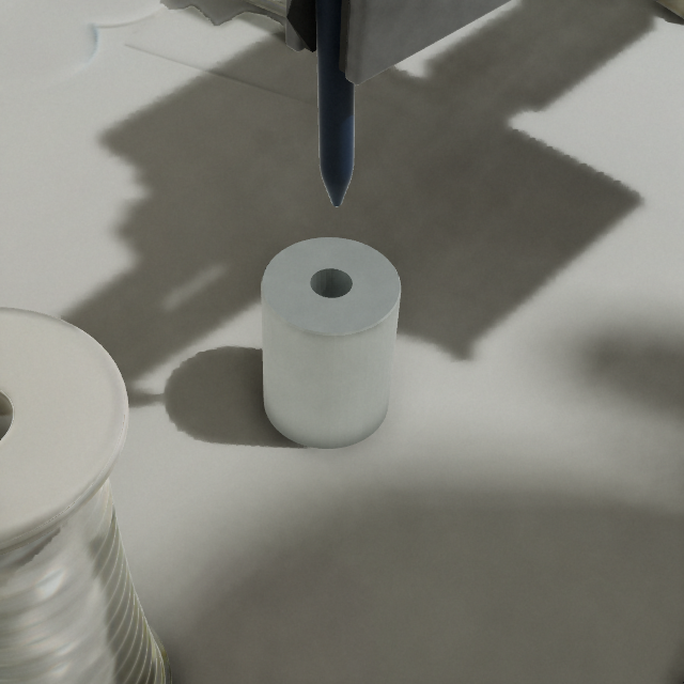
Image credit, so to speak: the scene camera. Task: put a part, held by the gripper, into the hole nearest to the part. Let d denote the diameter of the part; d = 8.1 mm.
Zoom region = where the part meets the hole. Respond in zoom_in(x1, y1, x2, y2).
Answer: zoom_in(130, 40, 470, 380)
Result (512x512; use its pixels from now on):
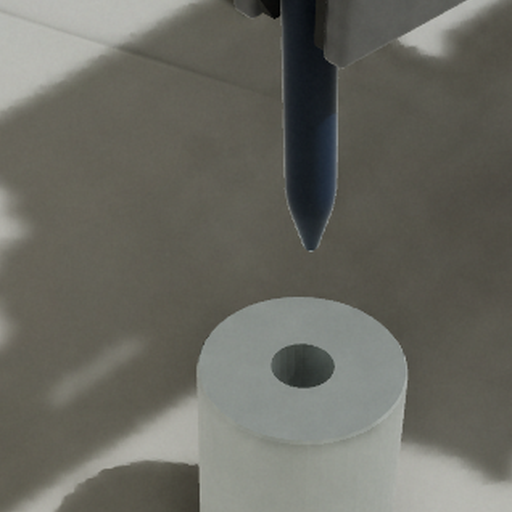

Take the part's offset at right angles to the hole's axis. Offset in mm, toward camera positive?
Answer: 3.1 mm

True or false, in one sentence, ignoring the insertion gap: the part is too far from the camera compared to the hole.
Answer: False, it is not too far from the camera.

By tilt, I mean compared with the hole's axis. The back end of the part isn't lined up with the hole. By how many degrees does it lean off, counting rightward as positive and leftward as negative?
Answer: -2°

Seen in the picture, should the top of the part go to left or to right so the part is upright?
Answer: right

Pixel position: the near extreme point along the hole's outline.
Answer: x=301, y=388

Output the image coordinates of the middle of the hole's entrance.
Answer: x=302, y=365

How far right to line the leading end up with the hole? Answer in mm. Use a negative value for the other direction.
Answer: -0.5

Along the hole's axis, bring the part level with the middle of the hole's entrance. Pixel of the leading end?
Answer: x=305, y=378

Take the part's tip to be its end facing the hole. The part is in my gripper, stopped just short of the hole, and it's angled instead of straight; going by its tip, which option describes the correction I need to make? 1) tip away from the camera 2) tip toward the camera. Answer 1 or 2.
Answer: 2

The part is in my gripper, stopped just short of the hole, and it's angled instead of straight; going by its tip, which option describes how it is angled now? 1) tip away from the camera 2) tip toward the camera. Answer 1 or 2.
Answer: 1

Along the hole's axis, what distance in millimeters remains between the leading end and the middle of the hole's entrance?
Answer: 28.7 mm

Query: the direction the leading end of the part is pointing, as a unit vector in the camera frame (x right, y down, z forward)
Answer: [0.00, 0.64, 0.77]

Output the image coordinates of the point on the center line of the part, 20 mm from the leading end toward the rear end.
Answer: x=310, y=157

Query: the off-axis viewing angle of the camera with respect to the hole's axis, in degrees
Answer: 46

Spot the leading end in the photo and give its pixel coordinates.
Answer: x=310, y=252
